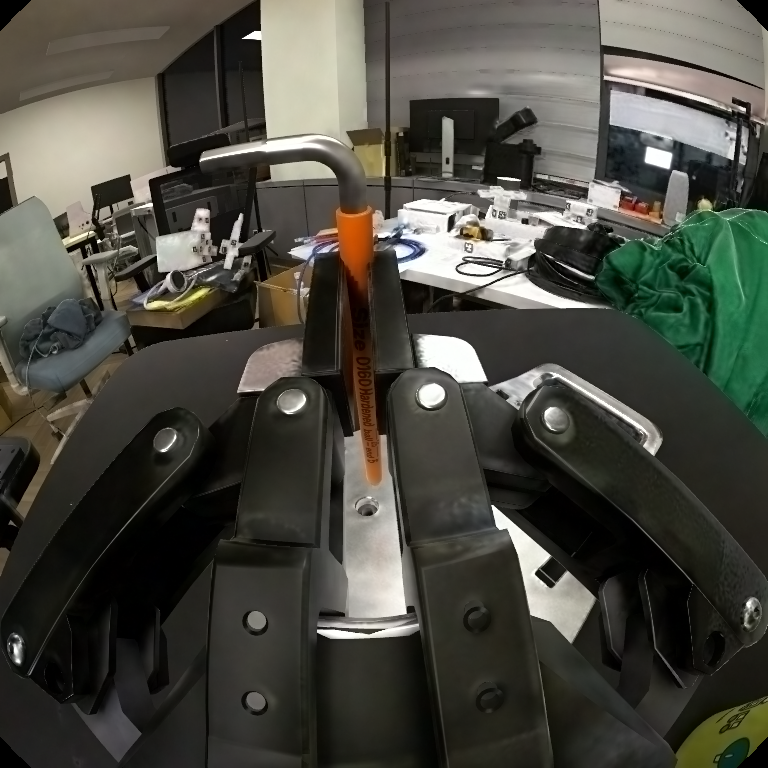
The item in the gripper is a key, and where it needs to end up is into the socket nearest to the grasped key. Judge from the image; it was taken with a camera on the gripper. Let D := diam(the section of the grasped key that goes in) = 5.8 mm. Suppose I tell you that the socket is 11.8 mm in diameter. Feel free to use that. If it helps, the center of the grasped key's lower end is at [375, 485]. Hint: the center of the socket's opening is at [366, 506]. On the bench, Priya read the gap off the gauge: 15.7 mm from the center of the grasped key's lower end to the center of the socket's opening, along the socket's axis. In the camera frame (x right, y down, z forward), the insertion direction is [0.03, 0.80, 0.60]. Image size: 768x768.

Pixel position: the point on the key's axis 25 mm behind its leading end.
[373, 464]
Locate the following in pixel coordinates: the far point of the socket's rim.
[366, 497]
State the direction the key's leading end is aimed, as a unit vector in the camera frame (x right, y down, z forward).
[0.02, 0.63, 0.78]
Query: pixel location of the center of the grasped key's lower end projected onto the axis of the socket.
[364, 489]
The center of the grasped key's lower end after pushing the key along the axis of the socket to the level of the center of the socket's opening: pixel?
[376, 503]
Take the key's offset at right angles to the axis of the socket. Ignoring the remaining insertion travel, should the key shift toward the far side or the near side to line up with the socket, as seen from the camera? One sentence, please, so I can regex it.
It should shift toward the near side.
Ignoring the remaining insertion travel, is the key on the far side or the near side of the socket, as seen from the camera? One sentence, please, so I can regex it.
It is on the far side.
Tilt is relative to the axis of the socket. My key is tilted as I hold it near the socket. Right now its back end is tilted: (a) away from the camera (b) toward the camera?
b
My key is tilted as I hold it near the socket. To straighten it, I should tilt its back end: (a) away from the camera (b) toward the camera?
a
